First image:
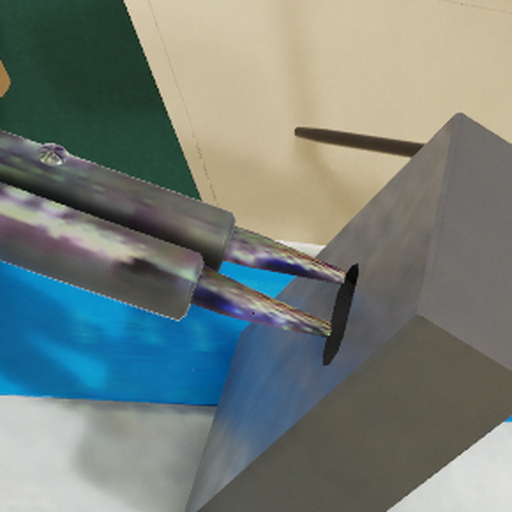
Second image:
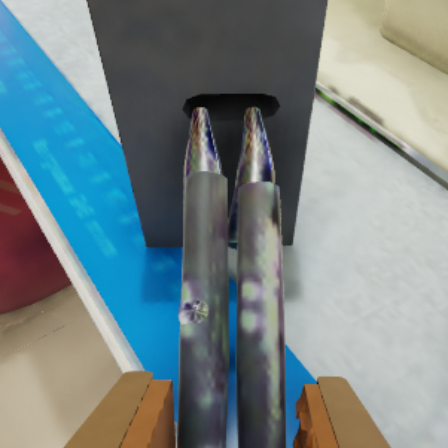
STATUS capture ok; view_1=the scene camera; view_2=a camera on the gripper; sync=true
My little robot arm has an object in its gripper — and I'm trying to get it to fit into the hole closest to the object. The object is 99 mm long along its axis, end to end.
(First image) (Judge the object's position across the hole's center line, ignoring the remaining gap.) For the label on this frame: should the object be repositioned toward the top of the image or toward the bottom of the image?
Bottom

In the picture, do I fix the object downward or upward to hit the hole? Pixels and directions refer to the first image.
Fix it downward in the picture.

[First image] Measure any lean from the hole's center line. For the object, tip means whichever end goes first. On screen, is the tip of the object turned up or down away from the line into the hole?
up

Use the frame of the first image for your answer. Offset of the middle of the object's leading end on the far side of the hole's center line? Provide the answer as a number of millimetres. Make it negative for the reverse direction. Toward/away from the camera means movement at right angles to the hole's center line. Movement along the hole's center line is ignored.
0.3

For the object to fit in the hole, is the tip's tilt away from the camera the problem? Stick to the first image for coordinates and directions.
No

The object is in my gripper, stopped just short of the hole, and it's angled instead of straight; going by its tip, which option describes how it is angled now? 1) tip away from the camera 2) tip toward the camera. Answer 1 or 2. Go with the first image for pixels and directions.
2
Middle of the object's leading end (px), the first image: (338, 304)
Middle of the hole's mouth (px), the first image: (340, 313)
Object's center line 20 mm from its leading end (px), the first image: (192, 254)
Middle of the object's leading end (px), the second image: (226, 108)
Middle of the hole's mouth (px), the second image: (231, 108)
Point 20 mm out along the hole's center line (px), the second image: (232, 174)
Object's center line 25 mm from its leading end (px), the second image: (226, 227)
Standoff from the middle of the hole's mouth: 0.8 mm
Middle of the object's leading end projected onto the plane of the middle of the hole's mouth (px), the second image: (226, 105)
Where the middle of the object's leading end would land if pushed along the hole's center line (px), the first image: (343, 307)

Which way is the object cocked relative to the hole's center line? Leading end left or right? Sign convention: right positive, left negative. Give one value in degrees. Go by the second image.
1
